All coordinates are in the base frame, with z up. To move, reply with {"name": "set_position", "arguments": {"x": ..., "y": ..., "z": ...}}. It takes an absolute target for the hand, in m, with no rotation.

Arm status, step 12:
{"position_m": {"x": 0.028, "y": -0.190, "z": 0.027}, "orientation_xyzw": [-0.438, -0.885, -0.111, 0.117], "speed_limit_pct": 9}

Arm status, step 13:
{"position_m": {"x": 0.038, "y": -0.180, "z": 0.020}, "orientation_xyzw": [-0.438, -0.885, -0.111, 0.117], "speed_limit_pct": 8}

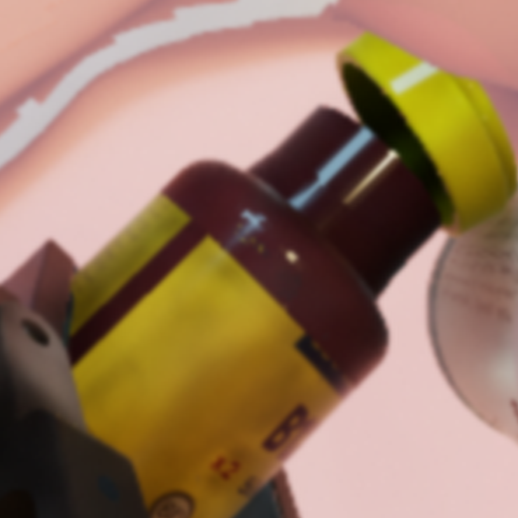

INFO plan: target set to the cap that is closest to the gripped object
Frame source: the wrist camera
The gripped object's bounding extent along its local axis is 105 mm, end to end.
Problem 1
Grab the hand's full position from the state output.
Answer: {"x": 0.038, "y": -0.180, "z": 0.020}

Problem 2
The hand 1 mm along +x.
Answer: {"name": "set_position", "arguments": {"x": 0.039, "y": -0.180, "z": 0.020}}

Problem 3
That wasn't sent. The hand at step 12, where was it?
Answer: {"x": 0.028, "y": -0.190, "z": 0.027}
